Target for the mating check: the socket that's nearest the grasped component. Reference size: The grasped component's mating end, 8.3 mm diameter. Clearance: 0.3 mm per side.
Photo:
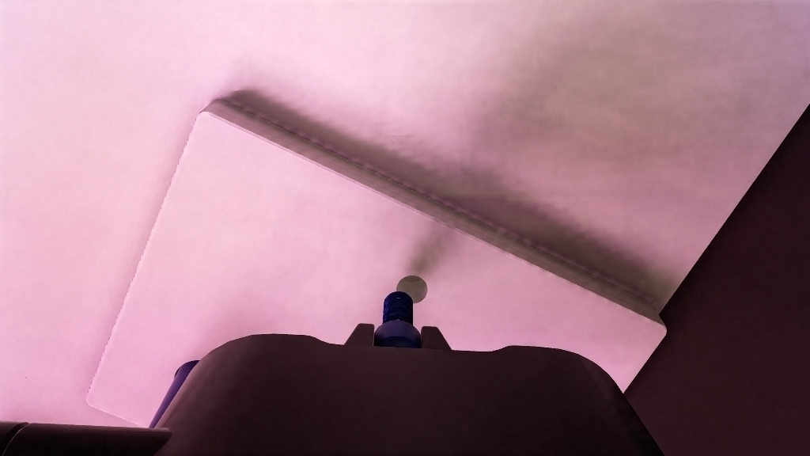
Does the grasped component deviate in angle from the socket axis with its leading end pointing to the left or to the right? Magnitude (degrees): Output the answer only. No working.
right, 0.6°
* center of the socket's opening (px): (412, 289)
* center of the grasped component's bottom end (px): (398, 303)
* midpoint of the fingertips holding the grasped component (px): (391, 340)
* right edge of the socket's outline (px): (427, 290)
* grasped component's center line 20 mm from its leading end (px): (396, 340)
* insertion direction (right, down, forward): [0.01, -0.38, 0.93]
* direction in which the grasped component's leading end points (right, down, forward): [0.02, -0.38, 0.93]
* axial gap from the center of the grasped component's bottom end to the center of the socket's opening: 9 mm
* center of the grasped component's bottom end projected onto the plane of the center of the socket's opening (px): (398, 289)
